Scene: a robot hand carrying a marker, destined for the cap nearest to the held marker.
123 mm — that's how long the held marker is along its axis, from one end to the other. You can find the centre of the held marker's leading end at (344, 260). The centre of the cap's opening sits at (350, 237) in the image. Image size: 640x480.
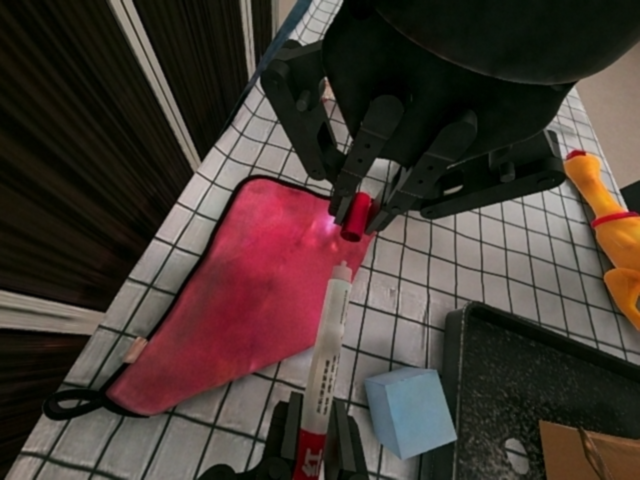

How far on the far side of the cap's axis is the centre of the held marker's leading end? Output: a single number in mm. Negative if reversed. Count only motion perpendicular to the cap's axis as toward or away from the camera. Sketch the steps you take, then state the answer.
Leading end at (344, 260), cap at (350, 237)
Gap along the axis ≈ 19.0 mm
Pushed straight in, it lands at (351, 236)
Its miss has a component of 0.4 px closer to the camera
Scale that way ≈ 0.68 px/mm
Offset = 0.4 / 0.68 = 0.6 mm
=> -0.6
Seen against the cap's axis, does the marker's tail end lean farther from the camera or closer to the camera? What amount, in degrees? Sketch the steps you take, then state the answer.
If it were straight, the marker would be seen about 67° from end-on
It's seen about 70° from end-on
Its tail end leans 70 - 67 = 3° farther from the camera, so its leading end points closer to the camera
=> farther, 3 degrees
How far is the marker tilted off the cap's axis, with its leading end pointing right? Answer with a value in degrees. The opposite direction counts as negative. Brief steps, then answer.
Leading end at (344, 260)
50 mm back along its center line: (329, 339)
If it were straight, that would be at (322, 337)
The difference has a component of 6.8 px right
At about 1.74 px/mm, that's 6.8 / 1.74 = 3.9 mm
Its tail end leans asin(3.9 / 50) = 4° that way, so its leading end points left
=> -4
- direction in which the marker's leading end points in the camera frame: [0.22, -0.89, 0.41]
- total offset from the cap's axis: 0.6 mm
